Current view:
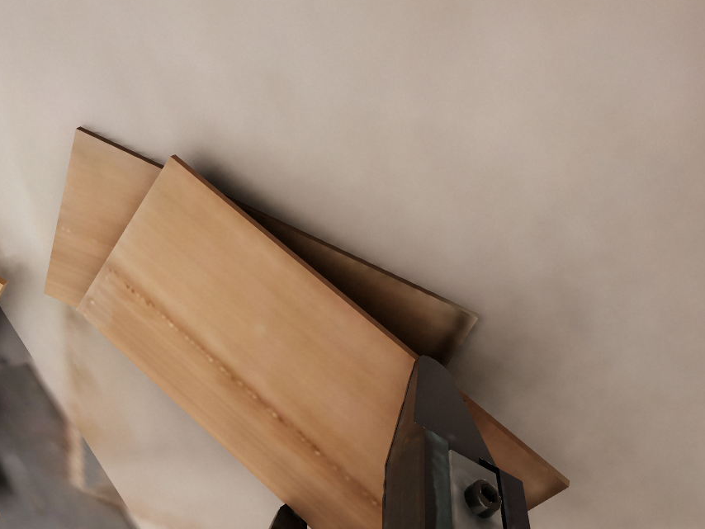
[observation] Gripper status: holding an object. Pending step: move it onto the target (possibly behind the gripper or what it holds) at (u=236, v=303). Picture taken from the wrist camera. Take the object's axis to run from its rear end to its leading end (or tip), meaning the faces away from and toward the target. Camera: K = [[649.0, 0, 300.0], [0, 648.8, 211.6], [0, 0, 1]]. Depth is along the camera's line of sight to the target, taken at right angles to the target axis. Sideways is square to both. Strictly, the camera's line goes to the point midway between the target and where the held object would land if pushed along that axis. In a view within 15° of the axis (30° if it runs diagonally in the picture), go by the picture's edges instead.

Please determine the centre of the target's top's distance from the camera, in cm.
18.4 cm
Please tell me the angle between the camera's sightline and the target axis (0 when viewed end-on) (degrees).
40 deg
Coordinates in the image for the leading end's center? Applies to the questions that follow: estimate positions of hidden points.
[284, 379]
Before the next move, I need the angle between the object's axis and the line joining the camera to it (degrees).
43 deg
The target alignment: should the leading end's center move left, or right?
Left
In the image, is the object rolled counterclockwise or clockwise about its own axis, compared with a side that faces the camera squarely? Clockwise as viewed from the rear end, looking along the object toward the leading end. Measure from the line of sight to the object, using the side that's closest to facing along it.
Counterclockwise
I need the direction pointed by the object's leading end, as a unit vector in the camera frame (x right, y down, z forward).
[0.45, -0.29, 0.84]
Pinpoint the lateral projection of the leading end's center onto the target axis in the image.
[210, 342]
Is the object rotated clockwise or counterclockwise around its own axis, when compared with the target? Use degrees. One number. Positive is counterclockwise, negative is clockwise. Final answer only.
-9
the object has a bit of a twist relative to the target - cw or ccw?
cw
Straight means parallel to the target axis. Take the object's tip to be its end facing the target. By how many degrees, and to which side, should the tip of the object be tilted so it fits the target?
12° to the left
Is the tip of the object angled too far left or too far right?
Too far right
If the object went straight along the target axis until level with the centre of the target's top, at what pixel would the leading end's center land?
[304, 337]
